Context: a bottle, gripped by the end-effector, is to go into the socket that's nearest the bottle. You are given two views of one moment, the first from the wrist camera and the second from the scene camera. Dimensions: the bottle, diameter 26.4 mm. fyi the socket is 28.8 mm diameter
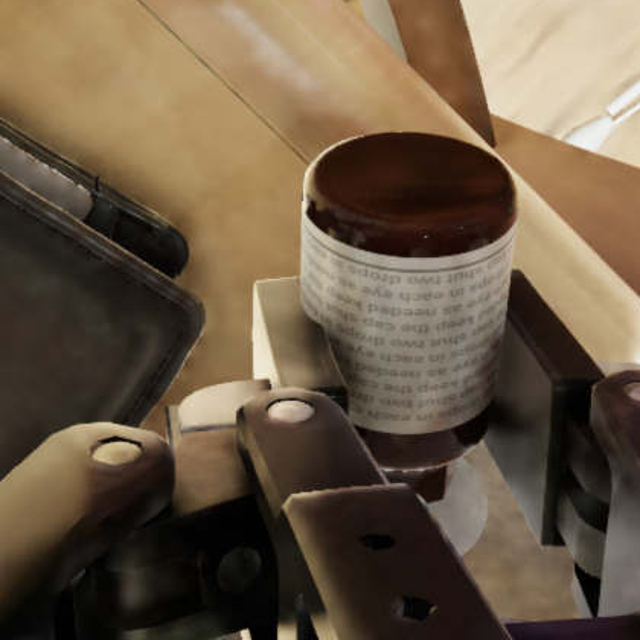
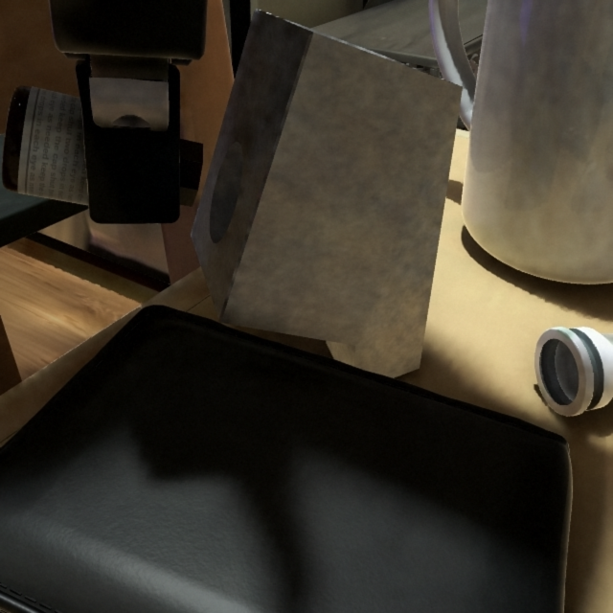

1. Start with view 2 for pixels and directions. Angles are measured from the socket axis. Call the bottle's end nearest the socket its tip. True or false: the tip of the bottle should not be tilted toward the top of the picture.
True
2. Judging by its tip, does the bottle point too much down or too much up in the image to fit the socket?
up
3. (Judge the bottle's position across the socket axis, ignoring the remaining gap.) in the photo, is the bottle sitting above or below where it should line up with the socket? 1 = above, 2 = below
1
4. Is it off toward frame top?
Yes
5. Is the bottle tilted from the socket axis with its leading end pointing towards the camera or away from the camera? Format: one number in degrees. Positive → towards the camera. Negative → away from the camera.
1
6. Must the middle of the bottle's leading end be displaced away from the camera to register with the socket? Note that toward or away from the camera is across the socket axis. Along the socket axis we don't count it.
Yes
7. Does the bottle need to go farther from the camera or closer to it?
Farther from the camera, by 2 mm.
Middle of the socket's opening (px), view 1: (388, 496)
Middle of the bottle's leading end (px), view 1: (391, 466)
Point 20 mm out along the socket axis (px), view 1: (396, 394)
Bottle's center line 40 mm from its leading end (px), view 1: (407, 223)
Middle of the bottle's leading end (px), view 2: (196, 174)
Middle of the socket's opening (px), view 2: (225, 192)
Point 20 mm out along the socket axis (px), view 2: (154, 175)
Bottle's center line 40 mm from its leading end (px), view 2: (39, 143)
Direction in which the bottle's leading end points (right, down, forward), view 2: [0.93, 0.13, 0.35]
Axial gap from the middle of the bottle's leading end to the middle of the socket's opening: 9 mm
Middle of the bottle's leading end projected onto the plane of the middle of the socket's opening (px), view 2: (228, 183)
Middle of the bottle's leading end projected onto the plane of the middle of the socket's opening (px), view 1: (387, 513)
